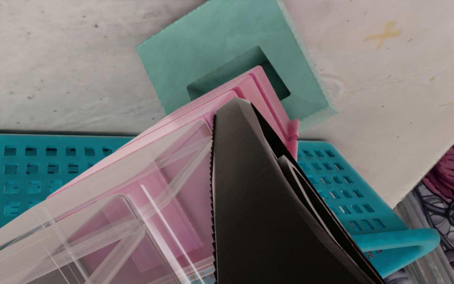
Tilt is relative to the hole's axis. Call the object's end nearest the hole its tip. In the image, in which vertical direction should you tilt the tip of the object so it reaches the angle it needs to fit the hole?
Down
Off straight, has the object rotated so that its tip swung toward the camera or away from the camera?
Away from the camera
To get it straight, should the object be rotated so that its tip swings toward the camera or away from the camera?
Toward the camera
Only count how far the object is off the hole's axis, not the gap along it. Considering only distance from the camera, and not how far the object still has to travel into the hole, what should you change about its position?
Move it farther from the camera
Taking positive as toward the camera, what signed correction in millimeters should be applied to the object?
-10.4 mm
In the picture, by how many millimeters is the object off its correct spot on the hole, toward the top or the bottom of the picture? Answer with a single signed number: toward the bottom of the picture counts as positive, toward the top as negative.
+8.8 mm
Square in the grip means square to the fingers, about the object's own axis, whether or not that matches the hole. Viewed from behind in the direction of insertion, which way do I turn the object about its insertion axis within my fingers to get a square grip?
Anticlockwise
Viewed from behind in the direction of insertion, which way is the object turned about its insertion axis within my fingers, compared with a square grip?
Clockwise
